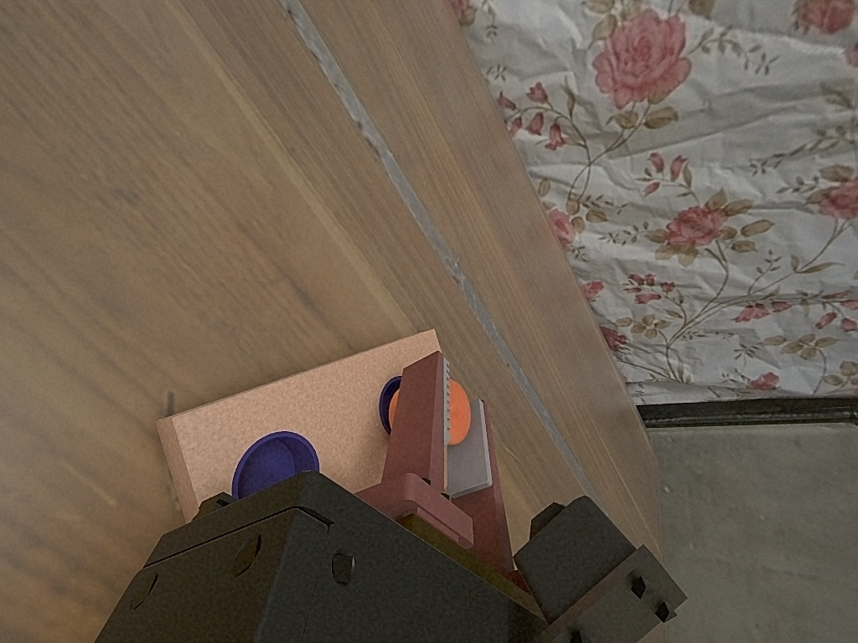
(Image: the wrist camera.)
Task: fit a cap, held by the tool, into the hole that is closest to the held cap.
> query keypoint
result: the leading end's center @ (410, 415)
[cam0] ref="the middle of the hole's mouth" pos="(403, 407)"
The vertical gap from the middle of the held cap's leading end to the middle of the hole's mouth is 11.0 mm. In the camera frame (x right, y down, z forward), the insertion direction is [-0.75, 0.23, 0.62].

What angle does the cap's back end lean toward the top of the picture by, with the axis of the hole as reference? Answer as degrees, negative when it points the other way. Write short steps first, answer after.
Leading end at (410, 415)
20 mm back along its center line: (444, 411)
If it were straight, that would be at (444, 412)
The difference has a component of 1.0 px toward the top of the picture
At about 2.44 px/mm, that's 1.0 / 2.44 = 0.4 mm
Its back end leans asin(0.4 / 20) = 1° that way, so its leading end points toward the bottom of the picture
Answer: +1
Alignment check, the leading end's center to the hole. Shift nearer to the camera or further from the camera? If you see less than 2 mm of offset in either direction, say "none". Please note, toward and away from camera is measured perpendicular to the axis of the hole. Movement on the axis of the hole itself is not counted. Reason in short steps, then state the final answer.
Leading end at (410, 415), hole at (403, 407)
Gap along the axis ≈ 11.0 mm
Pushed straight in, it lands at (393, 417)
Its miss has a component of 10.0 px nearer to the camera
Scale that way ≈ 1.49 px/mm
Offset = 10.0 / 1.49 = 6.7 mm
Answer: Further
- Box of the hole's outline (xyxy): [382, 379, 422, 437]
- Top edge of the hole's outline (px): (401, 379)
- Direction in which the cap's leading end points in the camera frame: [-0.76, 0.25, 0.60]
